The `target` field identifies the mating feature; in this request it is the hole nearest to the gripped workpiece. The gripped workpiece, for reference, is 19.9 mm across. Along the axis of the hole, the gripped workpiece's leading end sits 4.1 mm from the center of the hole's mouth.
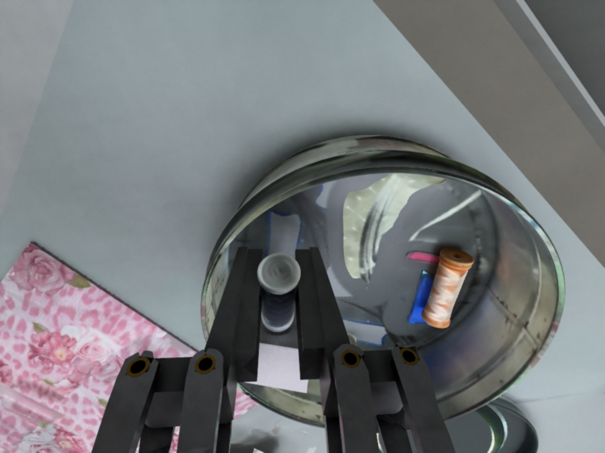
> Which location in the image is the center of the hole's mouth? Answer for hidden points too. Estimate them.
(277, 320)
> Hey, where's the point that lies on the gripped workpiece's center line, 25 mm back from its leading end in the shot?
(278, 299)
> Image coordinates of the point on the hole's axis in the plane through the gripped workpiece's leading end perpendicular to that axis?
(277, 315)
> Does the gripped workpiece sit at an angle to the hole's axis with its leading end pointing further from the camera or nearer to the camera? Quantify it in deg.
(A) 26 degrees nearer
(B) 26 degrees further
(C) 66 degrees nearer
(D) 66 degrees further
B
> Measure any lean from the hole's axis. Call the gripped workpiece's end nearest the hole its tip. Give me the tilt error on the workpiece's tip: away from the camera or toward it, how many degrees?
Away from the camera, 26°
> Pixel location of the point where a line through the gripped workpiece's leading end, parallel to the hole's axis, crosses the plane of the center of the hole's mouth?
(277, 320)
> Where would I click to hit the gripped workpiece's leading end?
(277, 315)
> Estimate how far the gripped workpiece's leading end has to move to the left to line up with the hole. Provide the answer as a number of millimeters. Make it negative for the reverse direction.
-0.1
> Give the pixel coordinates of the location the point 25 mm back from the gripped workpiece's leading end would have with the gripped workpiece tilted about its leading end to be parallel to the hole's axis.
(278, 283)
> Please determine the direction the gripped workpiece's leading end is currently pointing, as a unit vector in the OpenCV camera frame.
[-0.08, 0.60, 0.79]
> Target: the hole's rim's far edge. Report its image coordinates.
(277, 306)
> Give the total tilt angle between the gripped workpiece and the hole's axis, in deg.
26
